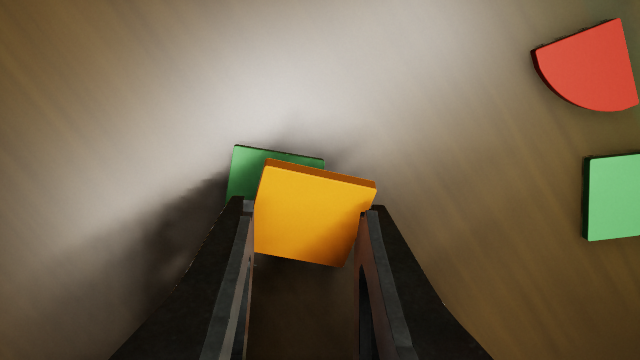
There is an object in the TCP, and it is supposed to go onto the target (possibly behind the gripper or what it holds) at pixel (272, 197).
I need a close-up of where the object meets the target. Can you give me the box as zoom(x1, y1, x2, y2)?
zoom(130, 60, 400, 330)
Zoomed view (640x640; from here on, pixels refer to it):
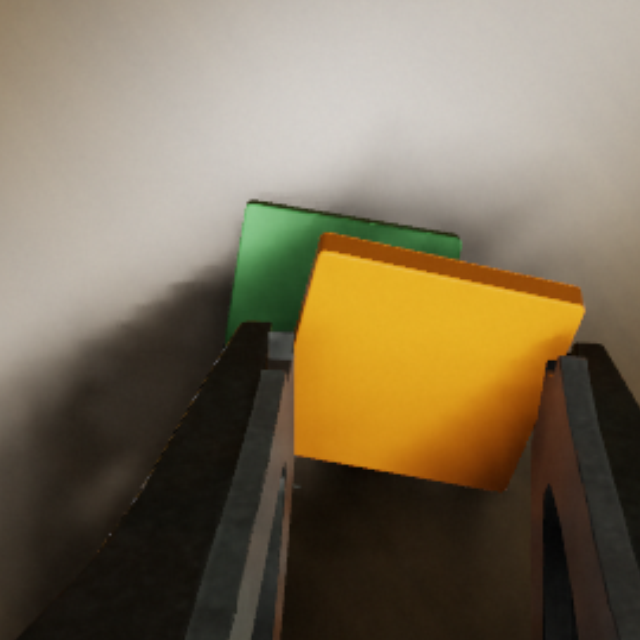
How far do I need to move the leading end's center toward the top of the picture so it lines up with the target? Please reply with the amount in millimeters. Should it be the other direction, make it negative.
-2
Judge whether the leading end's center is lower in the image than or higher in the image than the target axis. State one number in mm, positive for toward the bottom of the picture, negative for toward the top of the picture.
-2
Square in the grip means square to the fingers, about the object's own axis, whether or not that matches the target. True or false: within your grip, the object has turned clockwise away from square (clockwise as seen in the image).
True
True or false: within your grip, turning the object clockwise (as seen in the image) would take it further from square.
True
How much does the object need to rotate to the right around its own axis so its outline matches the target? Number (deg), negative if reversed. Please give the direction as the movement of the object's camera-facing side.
-4
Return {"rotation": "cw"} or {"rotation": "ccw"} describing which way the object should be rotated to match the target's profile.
{"rotation": "ccw"}
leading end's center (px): (419, 359)
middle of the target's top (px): (337, 326)
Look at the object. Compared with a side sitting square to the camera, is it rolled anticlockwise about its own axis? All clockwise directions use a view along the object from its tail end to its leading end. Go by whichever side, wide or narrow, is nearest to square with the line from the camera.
no
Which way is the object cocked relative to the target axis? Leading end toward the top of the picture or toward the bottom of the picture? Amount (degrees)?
up, 24°
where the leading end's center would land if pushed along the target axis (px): (404, 304)
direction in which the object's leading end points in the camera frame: [-0.03, -0.60, 0.80]
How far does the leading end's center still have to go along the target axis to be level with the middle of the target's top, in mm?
Can't tell exactly when looking along the axis: about 11 to 26 mm. A look from the side would help.
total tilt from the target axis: 24°
